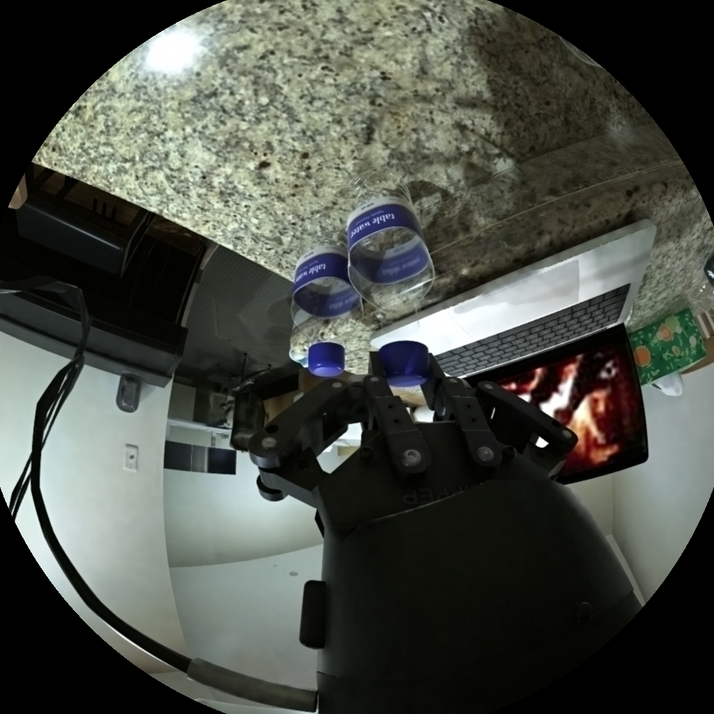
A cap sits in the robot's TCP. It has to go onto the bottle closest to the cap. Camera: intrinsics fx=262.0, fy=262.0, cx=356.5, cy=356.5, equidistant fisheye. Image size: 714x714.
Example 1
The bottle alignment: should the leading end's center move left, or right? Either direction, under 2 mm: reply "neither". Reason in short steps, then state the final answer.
Leading end at (403, 351), bottle at (400, 329)
Gap along the axis ≈ 16.4 mm
Pushed straight on, it lands at (400, 328)
Its miss has a component of 0.0 px left
Scale that way ≈ 1.52 px/mm
Offset = 0.0 / 1.52 = 0.0 mm
So: neither
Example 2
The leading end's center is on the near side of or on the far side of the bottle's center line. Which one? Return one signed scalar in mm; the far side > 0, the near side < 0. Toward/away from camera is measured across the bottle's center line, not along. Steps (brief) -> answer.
Leading end at (403, 351), bottle at (400, 329)
Gap along the axis ≈ 16.4 mm
Pushed straight on, it lands at (400, 328)
Its miss has a component of 1.5 px to the near side
Scale that way ≈ 0.72 px/mm
Offset = 1.5 / 0.72 = 2.1 mm
So: -2.1
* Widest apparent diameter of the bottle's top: 38 px
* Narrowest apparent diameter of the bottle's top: 18 px
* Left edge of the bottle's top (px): (381, 332)
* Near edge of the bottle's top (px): (399, 319)
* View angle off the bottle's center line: 62°
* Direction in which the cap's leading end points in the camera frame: [0.03, -0.92, 0.38]
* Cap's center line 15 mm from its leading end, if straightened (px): (406, 373)
